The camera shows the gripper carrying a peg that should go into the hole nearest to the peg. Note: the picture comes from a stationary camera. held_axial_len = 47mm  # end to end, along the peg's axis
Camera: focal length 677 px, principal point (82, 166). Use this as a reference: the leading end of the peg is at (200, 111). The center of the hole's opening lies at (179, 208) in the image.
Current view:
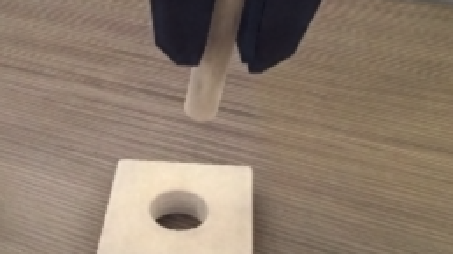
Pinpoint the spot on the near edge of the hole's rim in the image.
(177, 229)
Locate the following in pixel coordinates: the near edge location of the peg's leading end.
(199, 122)
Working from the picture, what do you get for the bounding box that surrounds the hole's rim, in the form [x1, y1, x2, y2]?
[149, 189, 208, 229]
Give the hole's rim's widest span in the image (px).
59 px
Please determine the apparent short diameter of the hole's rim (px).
40 px
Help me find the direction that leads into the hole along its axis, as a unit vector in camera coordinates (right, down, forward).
[0.07, 0.77, 0.64]
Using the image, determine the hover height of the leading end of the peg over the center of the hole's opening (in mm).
32.2 mm
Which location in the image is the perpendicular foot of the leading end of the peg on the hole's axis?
(182, 122)
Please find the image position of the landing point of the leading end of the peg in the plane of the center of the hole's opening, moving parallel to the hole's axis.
(195, 197)
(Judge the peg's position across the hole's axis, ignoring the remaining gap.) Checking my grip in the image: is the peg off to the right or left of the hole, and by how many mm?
Right, 4.8 mm
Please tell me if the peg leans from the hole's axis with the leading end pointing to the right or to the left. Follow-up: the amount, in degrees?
Left, 7°
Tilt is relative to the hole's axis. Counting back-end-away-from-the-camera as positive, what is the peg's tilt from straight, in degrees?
-11 degrees
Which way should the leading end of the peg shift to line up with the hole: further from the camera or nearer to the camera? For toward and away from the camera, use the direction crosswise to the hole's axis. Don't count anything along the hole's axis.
Nearer
